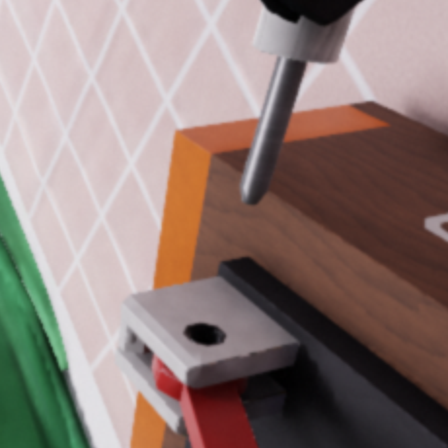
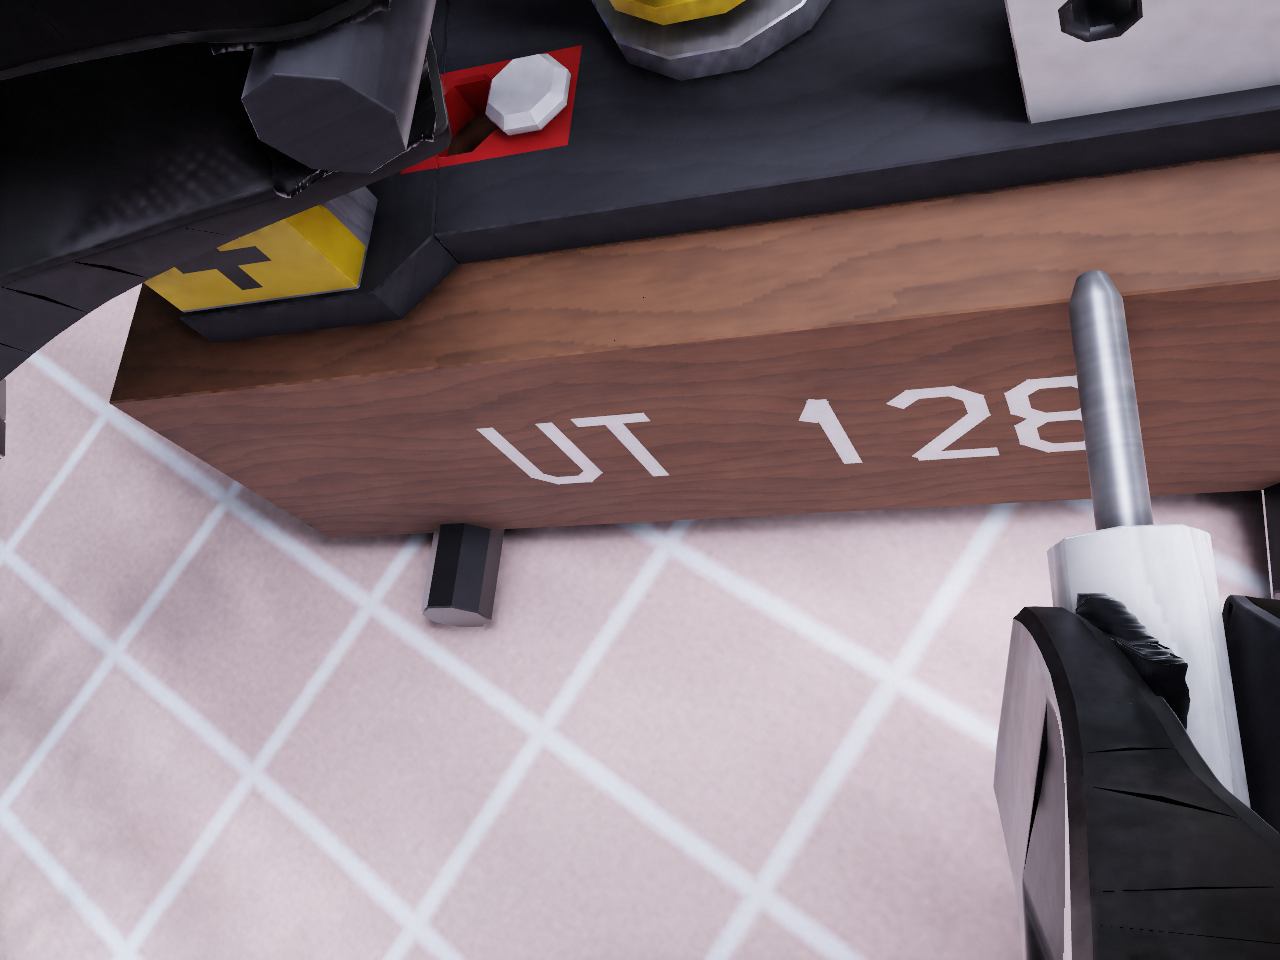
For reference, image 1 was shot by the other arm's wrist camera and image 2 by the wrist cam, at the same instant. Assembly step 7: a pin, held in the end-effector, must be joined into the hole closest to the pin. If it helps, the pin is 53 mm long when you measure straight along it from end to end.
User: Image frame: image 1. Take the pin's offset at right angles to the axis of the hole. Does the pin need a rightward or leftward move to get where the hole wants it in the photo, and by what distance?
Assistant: Leftward, 3 mm

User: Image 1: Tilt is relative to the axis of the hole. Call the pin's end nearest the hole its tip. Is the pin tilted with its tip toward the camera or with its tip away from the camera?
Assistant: It's tilted 10° with its tip toward the camera.

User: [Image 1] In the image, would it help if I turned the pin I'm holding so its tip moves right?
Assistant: Yes

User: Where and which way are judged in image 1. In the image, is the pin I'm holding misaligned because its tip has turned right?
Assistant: No
